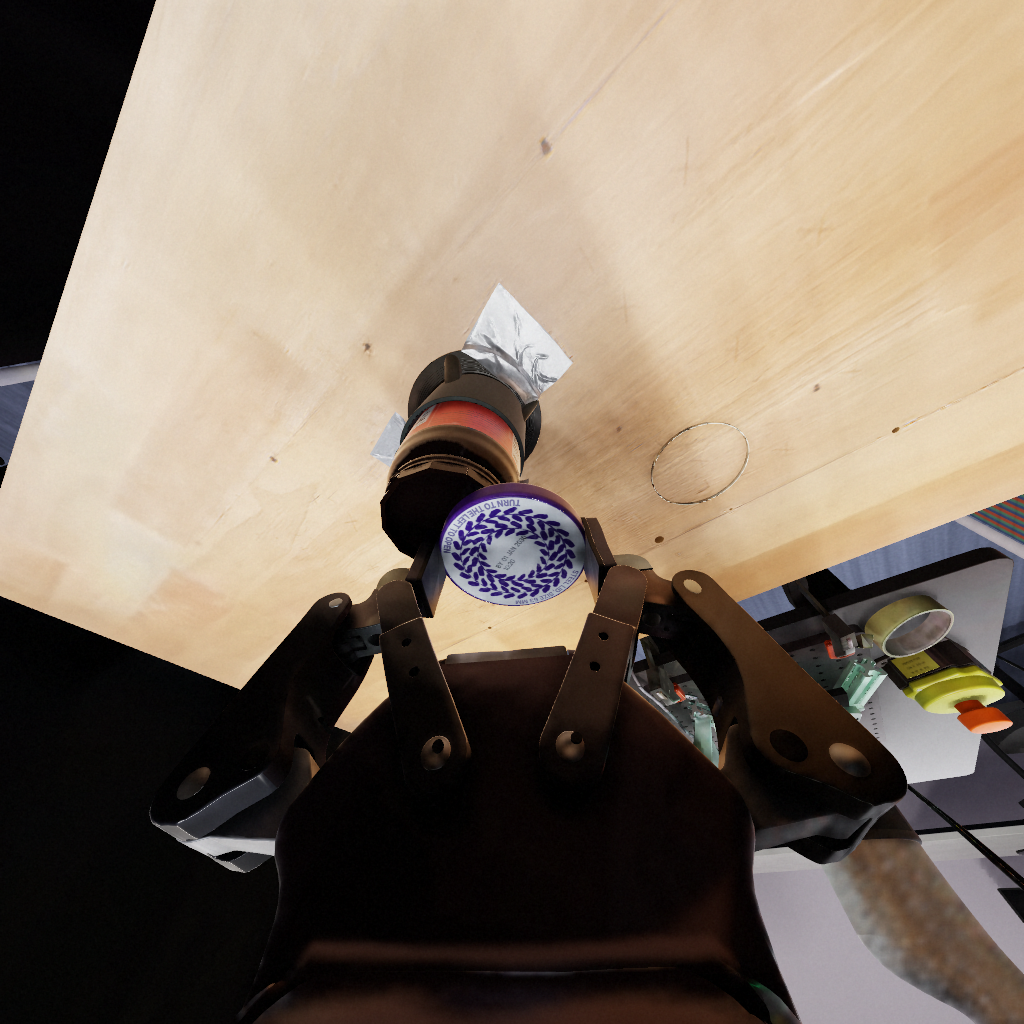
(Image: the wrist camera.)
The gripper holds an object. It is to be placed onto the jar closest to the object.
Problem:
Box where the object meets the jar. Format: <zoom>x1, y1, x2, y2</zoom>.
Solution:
<zoom>320, 350, 700, 730</zoom>
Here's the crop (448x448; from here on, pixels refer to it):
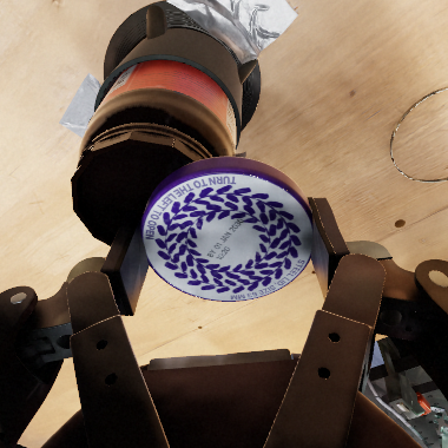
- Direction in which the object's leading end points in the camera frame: [0.01, -0.57, 0.82]
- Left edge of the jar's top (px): (69, 195)
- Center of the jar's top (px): (146, 206)
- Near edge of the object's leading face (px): (245, 156)
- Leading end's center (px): (228, 228)
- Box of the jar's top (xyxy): [71, 140, 220, 258]
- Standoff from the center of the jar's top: 4.9 mm
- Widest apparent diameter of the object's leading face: 167 px
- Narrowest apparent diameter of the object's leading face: 129 px
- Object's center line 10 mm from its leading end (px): (227, 245)
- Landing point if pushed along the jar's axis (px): (228, 219)

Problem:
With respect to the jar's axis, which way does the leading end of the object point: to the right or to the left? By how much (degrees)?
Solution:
0 degrees
